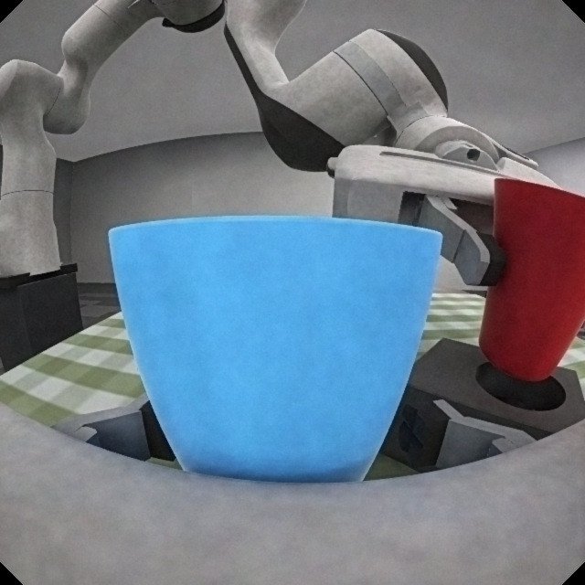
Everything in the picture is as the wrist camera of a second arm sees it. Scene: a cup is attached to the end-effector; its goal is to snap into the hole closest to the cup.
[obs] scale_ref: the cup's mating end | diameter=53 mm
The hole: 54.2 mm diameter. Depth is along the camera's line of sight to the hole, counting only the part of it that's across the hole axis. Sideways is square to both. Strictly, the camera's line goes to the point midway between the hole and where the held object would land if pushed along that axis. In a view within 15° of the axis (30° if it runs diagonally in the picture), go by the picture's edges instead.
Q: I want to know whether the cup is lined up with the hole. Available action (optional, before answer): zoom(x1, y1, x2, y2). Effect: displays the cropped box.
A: zoom(245, 150, 585, 490)
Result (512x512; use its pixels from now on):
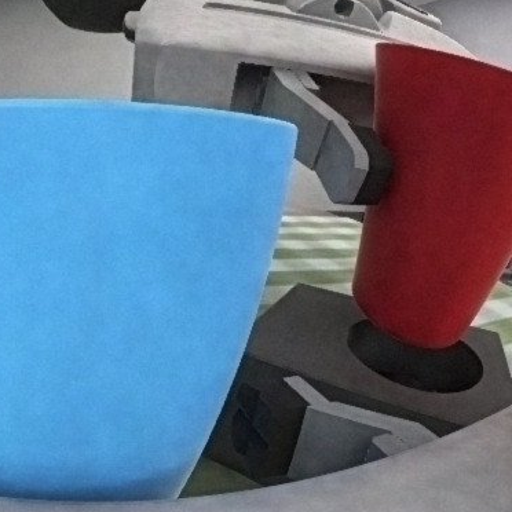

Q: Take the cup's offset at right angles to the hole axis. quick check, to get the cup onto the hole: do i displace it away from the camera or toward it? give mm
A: toward the camera, 7.2 mm

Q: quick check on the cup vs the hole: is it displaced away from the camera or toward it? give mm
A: away from the camera, 7.2 mm

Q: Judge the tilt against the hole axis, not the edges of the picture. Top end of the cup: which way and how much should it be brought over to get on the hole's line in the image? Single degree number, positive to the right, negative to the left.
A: -9°

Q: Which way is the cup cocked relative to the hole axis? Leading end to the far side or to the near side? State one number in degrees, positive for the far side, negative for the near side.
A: 9

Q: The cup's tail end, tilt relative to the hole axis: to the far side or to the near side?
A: Near side

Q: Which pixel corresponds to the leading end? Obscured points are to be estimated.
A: [407, 307]

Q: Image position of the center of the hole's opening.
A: [416, 349]

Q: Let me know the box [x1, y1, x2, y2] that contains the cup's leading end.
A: [350, 272, 461, 351]

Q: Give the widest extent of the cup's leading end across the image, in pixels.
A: 121 px

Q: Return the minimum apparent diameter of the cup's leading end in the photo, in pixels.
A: 62 px

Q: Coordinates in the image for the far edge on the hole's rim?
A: [422, 323]

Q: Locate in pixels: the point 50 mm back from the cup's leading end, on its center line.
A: [455, 169]

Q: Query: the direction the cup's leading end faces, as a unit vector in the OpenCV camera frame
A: [-0.01, 0.91, 0.41]

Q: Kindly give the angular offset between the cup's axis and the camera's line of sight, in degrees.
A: 63°

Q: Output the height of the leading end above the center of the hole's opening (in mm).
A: 11.1 mm

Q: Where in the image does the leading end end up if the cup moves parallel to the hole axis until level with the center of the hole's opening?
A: [399, 336]

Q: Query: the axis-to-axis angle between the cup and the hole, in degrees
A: 13°
